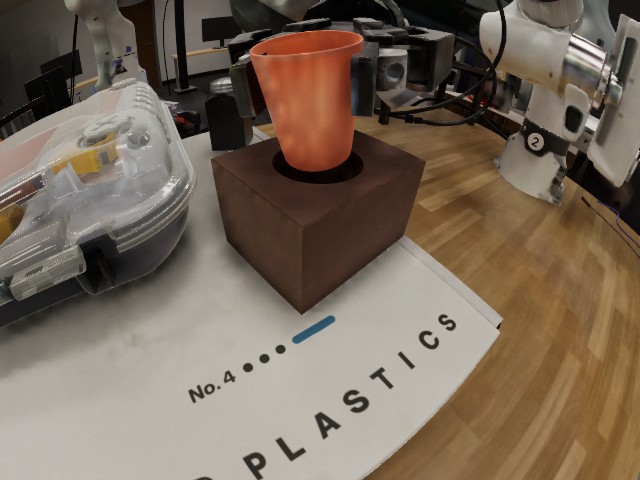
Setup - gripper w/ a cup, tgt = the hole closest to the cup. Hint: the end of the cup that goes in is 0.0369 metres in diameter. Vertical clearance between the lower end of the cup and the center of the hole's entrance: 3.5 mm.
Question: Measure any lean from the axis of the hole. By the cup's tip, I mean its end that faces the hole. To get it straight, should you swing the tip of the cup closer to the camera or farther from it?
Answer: closer
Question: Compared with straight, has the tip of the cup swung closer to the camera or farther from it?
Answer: farther
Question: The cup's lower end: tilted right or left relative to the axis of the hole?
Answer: Right
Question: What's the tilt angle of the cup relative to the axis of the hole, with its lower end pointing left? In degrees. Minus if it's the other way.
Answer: -7
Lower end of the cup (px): (317, 152)
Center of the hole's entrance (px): (318, 160)
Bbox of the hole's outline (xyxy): [272, 142, 363, 183]
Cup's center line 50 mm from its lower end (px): (306, 45)
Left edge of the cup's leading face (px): (284, 154)
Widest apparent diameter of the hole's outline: 91 px
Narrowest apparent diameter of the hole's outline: 41 px
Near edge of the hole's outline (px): (316, 184)
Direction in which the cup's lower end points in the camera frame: [0.08, 0.59, 0.80]
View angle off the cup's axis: 54°
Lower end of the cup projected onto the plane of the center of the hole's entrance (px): (317, 159)
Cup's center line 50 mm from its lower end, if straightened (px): (324, 42)
